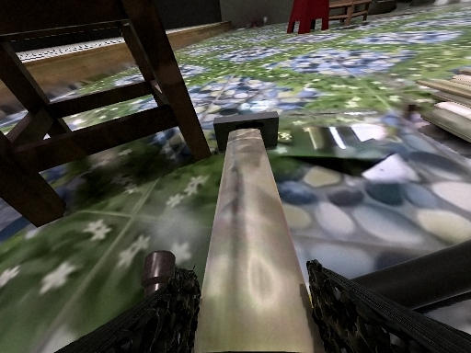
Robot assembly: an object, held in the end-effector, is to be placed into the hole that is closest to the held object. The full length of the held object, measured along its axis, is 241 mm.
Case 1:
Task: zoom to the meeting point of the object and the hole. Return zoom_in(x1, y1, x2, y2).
zoom_in(170, 90, 310, 230)
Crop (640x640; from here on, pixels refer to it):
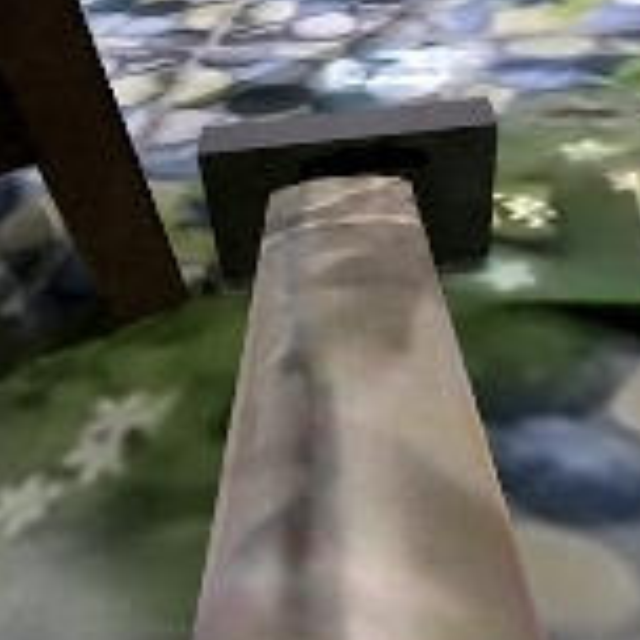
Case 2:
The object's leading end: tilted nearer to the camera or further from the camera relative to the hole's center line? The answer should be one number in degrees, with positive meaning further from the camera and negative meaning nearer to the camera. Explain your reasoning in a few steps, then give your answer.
Leading end at (339, 190)
50 mm back along its center line: (342, 245)
If it were straight, that would be at (345, 276)
The difference has a component of 29.0 px nearer to the camera
At about 3.02 px/mm, that's 29.0 / 3.02 = 9.6 mm
Its back end leans asin(9.6 / 50) = 11° that way, so its leading end points further from the camera
=> 11
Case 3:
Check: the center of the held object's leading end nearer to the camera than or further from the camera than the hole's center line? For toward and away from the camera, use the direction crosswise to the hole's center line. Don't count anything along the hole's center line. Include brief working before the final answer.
Leading end at (339, 190), hole at (362, 160)
Gap along the axis ≈ 32.3 mm
Pushed straight in, it lands at (336, 147)
Its miss has a component of 16.1 px nearer to the camera
Scale that way ≈ 2.58 px/mm
Offset = 16.1 / 2.58 = 6.2 mm
=> nearer
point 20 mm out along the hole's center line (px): (365, 186)
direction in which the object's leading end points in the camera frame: [0.03, -0.53, 0.85]
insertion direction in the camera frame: [0.00, -0.68, 0.73]
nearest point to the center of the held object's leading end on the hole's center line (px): (367, 204)
